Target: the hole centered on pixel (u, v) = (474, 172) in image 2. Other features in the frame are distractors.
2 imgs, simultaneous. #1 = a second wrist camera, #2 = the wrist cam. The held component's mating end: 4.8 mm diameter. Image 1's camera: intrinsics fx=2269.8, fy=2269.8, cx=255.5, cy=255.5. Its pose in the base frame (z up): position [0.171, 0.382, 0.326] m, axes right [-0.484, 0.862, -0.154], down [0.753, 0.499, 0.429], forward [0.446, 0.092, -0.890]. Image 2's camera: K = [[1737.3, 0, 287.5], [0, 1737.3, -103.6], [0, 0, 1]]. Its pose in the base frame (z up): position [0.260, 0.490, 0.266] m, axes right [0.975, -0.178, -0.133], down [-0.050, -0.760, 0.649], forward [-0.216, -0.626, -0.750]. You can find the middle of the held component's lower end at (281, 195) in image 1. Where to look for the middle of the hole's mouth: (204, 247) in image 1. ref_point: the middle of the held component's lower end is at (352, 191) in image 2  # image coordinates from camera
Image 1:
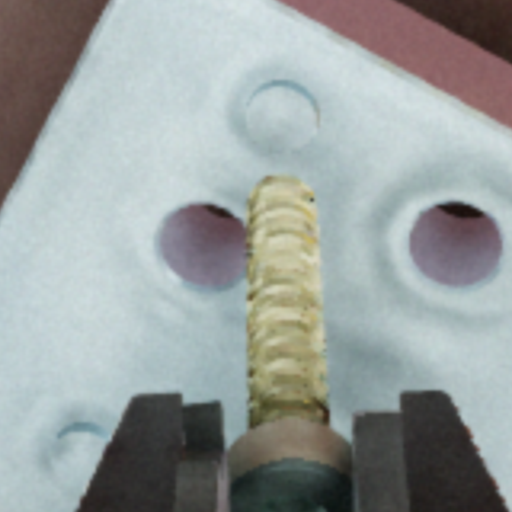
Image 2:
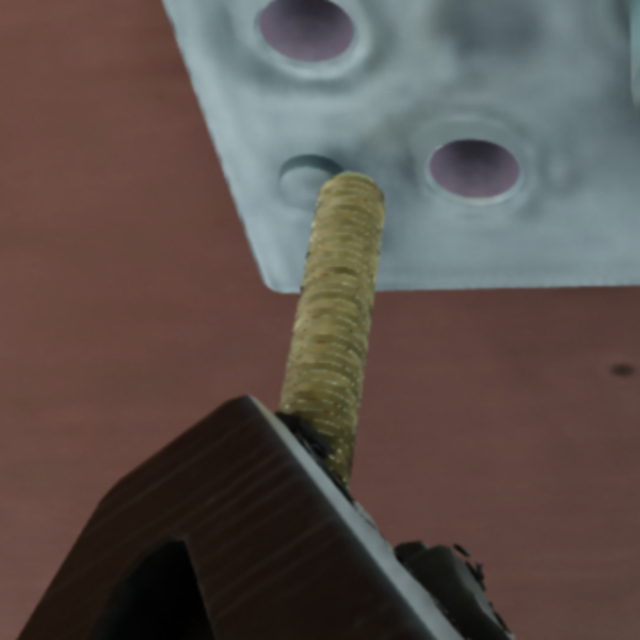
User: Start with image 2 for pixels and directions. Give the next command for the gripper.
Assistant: Tilt the held component's tail end 12.1 degrees further from the camera, pivoting on its leading end. Move the held component 8.5 mm to the right and 0.6 mm further from the camera. Then push it straight in.
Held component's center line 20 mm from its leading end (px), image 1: (287, 368)
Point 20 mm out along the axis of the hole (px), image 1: (149, 382)
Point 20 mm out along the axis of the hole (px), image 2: (457, 413)
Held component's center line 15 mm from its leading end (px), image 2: (329, 338)
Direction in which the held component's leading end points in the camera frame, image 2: [0.13, -0.48, 0.87]
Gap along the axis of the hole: 3.5 mm
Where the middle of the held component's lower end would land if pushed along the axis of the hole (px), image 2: (357, 153)
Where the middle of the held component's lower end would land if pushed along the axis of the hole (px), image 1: (288, 174)

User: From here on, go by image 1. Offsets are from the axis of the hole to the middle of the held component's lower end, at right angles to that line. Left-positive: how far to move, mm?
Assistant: 3.7 mm

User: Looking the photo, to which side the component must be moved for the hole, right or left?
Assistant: Left

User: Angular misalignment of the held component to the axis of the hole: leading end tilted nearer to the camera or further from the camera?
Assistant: Nearer

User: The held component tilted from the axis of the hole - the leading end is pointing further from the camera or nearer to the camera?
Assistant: Nearer
